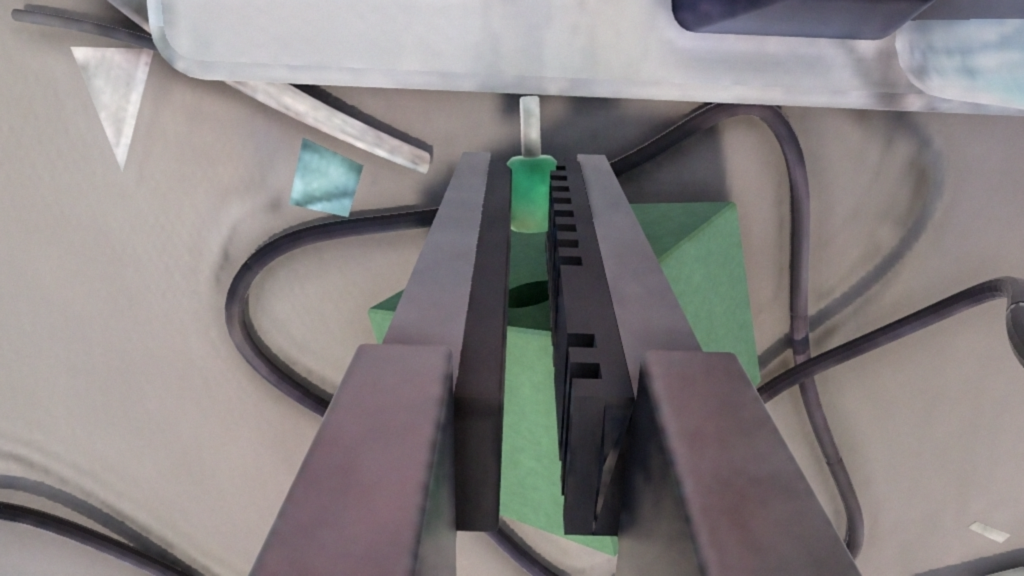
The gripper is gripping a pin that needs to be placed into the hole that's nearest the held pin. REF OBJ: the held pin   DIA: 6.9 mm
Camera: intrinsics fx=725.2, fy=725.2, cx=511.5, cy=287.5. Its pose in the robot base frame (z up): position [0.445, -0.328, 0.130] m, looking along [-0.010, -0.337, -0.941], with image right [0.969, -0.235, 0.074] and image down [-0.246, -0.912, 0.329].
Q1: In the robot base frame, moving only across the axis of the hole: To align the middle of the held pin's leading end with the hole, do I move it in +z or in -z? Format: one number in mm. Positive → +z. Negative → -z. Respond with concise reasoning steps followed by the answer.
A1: Move right ≈ -2.5 mm, along [1.00, 0.00, 0.03]
Move away from the camera ≈ -2.9 mm, along [0.03, 0.00, -1.00]
z: -2.5 × 0.03 + -2.9 × -1.0 = 2.8 mm
So: +2.8

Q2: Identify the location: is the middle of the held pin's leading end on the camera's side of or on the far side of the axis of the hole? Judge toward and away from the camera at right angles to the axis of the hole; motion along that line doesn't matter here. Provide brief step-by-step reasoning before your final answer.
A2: Leading end at (533, 227), hole at (529, 293)
Gap along the axis ≈ 7.7 mm
Pushed straight in, it lands at (546, 281)
Its miss has a component of 7.6 px away from the camera
Scale that way ≈ 2.61 px/mm
Offset = 7.6 / 2.61 = 2.9 mm
So: Far side

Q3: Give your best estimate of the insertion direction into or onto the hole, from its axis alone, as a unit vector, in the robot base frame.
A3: [0.00, -1.00, 0.00]

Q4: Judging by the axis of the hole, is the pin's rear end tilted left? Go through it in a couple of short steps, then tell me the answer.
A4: Leading end at (533, 227)
10 mm back along its center line: (531, 150)
If it were straight, that would be at (515, 153)
The difference has a component of 15.8 px right
At about 7.94 px/mm, that's 15.8 / 7.94 = 2.0 mm
Its rear end leans asin(2.0 / 10) = 12° that way, so its leading end points left
So: No

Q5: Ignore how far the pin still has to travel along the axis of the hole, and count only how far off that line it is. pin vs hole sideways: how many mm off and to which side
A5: 2.5 mm, right

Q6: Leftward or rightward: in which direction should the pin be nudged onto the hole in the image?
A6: Leftward

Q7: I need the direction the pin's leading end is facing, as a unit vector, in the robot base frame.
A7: [-0.20, -0.98, 0.05]

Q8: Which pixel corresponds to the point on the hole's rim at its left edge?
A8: (497, 301)

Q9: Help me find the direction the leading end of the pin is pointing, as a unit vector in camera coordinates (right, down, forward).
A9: [0.04, 0.96, 0.29]

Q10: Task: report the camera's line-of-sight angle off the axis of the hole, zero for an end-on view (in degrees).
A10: 69 degrees
